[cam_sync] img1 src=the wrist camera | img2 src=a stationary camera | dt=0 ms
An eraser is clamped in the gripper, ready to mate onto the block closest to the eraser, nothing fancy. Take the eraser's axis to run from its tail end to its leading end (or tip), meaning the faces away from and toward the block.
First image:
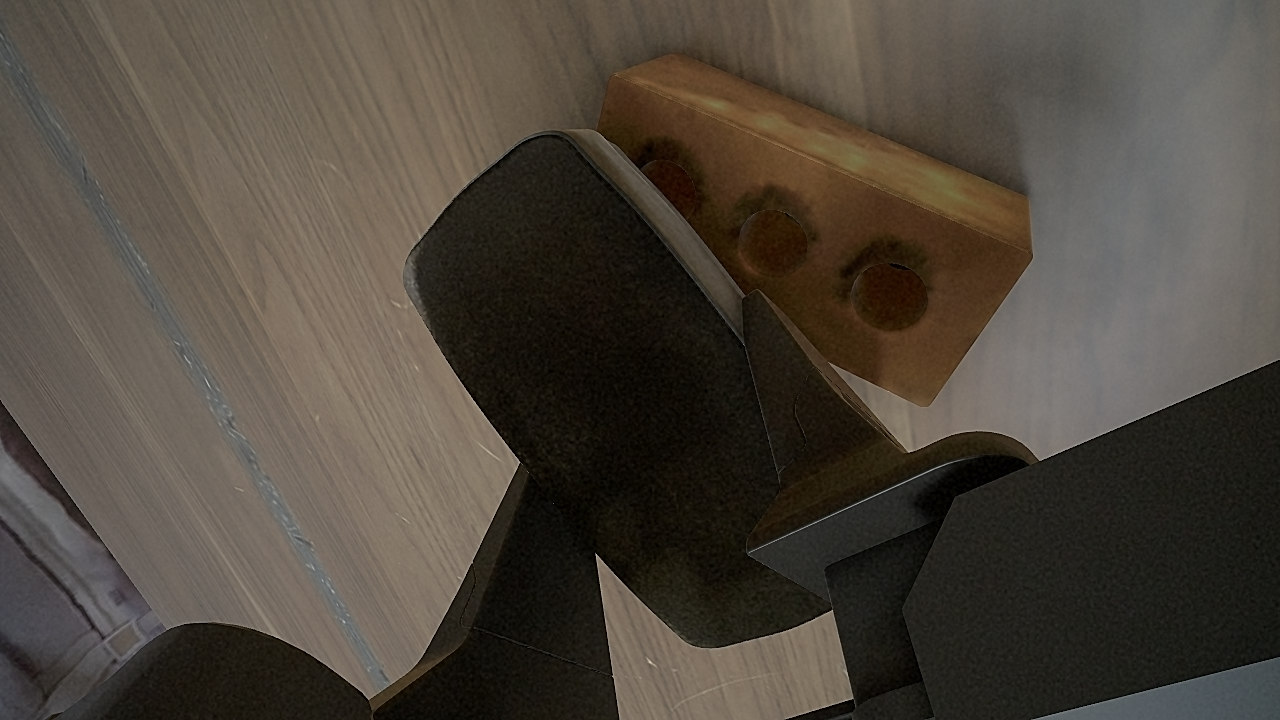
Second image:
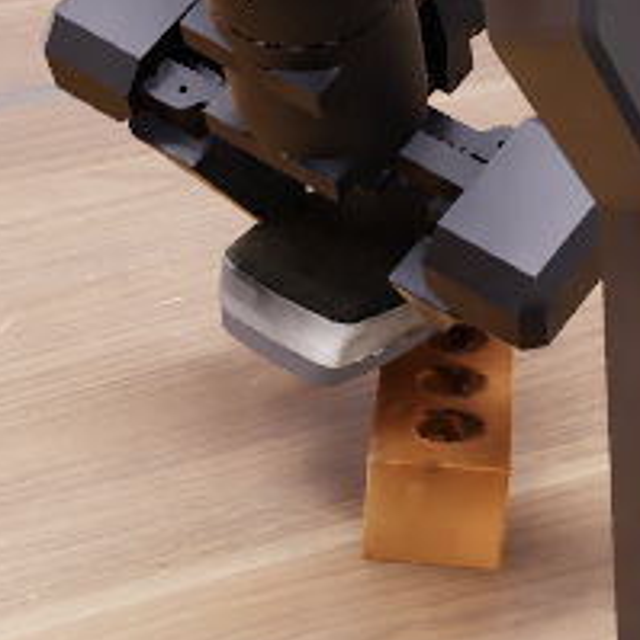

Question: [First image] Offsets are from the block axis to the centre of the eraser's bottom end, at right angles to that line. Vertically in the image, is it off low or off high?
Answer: Low

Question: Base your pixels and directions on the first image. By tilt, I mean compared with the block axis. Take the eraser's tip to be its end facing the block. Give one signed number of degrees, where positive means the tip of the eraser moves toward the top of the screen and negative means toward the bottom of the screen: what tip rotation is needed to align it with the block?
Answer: 8

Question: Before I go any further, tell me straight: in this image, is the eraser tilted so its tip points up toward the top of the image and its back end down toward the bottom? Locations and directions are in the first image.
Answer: No

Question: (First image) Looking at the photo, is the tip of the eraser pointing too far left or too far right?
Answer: It's pointing too far left.

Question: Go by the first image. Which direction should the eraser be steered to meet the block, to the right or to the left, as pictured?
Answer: It should be steered to the right.
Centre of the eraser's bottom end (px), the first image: (669, 371)
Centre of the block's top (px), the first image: (771, 245)
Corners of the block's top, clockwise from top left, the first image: (608, 68), (1040, 253), (927, 413), (568, 238)
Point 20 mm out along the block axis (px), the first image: (746, 277)
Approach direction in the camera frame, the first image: [0.41, -0.47, 0.78]
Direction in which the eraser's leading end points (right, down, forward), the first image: [0.32, -0.36, 0.88]
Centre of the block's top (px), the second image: (445, 381)
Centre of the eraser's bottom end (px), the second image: (361, 302)
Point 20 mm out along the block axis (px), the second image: (449, 329)
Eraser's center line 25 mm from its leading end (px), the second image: (377, 238)
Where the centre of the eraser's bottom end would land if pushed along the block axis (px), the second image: (357, 362)
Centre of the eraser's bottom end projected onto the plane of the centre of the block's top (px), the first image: (702, 329)

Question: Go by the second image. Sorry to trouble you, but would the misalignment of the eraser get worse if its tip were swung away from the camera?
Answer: Yes

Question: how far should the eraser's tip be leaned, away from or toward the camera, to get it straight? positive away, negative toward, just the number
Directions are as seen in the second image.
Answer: -3°
